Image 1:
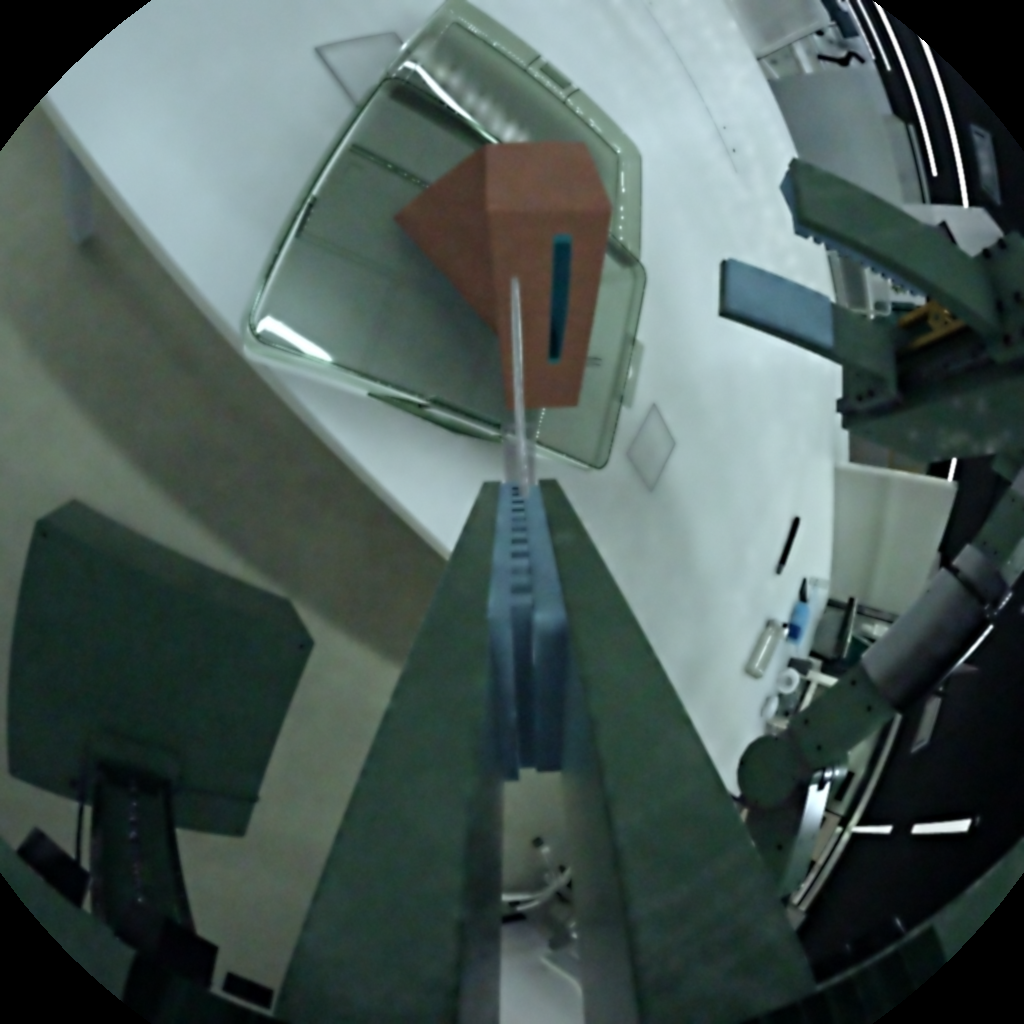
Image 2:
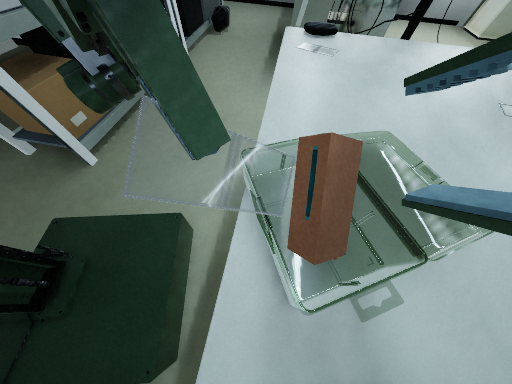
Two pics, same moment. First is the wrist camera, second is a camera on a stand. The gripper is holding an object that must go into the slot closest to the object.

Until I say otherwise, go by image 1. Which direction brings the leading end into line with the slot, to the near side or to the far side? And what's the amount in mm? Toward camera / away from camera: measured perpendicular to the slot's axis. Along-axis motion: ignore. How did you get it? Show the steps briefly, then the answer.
Image 1: leading end at (518, 346), slot at (559, 308)
Image 2: leading end at (288, 186), slot at (311, 184)
Let g be the gap along the axis, d the offset away from image 1's camera, and s the offset to the right in image 1
s ≈ -13.9 mm
In image 1 it looks 9.8 mm out along the axis: 0.72 g + 0.69 d + 0.05 s = 9.8
In image 2 it looks 2.9 mm across the axis (down is positive): 1.0 d = 2.9
Solving: g = 11.8 mm, d = 2.9 mm
Answer: near side, 2.9 mm

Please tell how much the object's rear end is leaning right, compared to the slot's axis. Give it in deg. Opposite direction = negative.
1

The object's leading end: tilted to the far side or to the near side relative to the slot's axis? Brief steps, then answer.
If it were straight, the object would be seen about 51° from end-on
It's seen about 41° from end-on
Its rear end leans 51 - 41 = 10° to the near side, so its leading end points to the far side
Answer: far side

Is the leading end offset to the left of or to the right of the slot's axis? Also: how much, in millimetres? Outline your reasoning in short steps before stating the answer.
Leading end at (518, 346), slot at (559, 308)
Gap along the axis ≈ 11.6 mm
Pushed straight in, it lands at (516, 319)
Its miss has a component of 43.9 px left
Scale that way ≈ 3.17 px/mm
Offset = 43.9 / 3.17 = 13.8 mm
Answer: left, 13.8 mm
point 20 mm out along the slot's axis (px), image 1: (566, 357)
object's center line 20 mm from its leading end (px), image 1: (521, 392)
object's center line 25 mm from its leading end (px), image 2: (264, 180)
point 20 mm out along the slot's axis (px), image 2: (293, 183)
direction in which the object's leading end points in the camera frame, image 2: [0.81, 0.17, 0.56]
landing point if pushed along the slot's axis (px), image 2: (298, 187)
